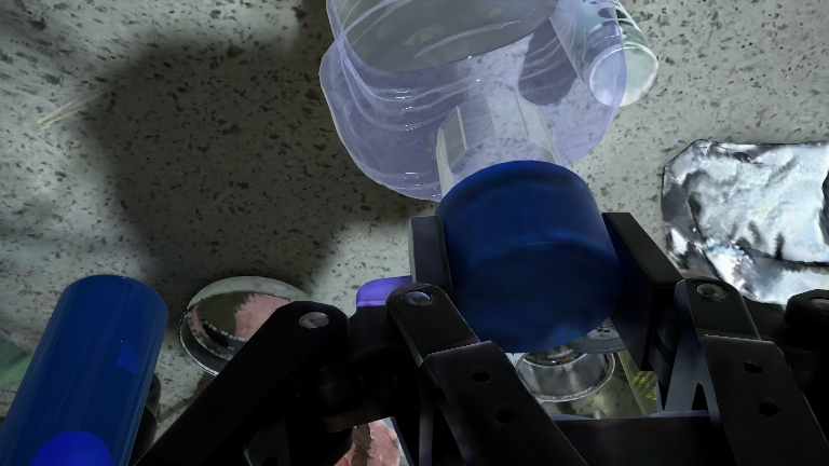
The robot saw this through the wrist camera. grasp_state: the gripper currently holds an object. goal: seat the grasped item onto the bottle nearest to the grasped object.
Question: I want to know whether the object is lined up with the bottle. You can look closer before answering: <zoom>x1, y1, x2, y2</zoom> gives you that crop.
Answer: <zoom>320, 0, 740, 420</zoom>
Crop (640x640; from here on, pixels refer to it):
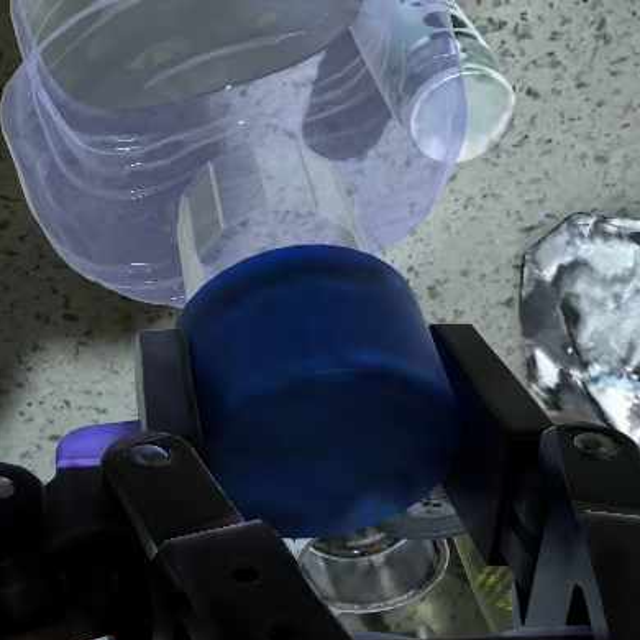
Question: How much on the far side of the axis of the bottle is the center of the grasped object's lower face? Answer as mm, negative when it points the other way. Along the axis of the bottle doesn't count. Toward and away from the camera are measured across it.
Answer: -9.6
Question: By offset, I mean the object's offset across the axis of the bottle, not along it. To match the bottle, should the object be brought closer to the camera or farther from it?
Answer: Farther
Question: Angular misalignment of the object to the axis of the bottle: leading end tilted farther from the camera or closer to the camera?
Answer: Closer
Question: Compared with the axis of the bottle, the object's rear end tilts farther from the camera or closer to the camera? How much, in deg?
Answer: Farther, 6 degrees
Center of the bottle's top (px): (279, 282)
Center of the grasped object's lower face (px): (292, 335)
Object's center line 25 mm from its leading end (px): (322, 455)
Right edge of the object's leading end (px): (418, 304)
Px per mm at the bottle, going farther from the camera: 4.1
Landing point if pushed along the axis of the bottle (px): (269, 243)
